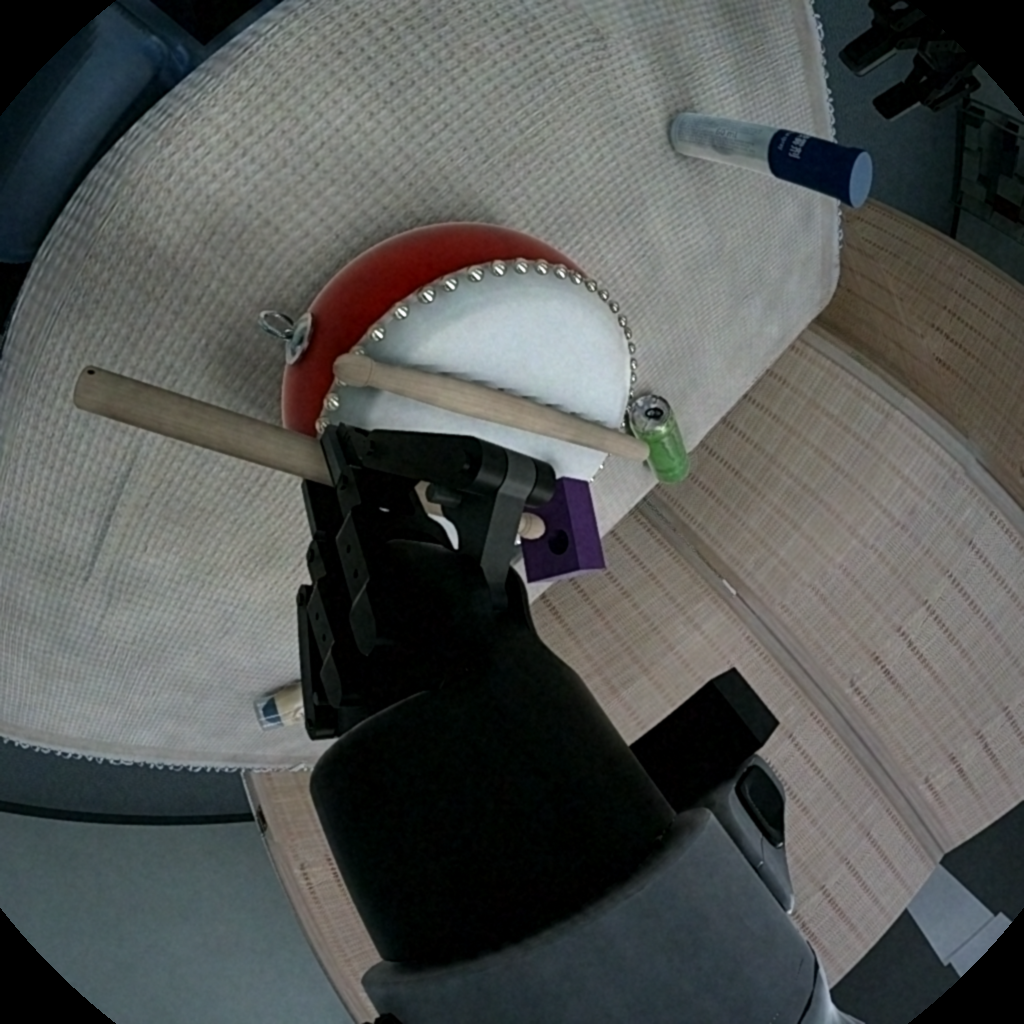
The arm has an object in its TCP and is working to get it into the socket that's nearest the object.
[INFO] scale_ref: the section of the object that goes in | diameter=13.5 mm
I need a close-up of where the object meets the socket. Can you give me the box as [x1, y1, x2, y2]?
[500, 480, 600, 580]
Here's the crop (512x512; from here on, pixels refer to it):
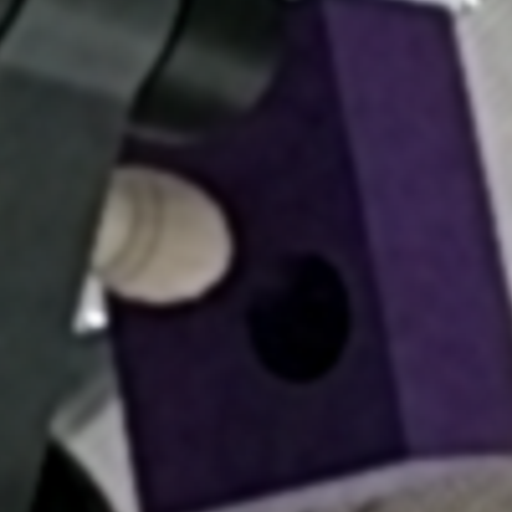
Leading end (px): (213, 255)
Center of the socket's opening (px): (297, 316)
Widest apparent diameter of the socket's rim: 134 px
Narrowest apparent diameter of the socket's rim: 102 px
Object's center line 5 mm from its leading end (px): (180, 245)
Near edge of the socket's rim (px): (350, 318)
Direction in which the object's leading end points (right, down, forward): [0.76, 0.24, 0.61]
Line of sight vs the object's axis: 48°
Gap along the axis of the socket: 19.2 mm
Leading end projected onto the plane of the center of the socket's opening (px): (324, 260)

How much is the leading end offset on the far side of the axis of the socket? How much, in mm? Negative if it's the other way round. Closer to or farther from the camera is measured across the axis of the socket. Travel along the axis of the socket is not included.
-3.8

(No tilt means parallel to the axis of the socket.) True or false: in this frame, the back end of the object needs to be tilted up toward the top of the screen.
False

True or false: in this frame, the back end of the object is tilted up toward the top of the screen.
True
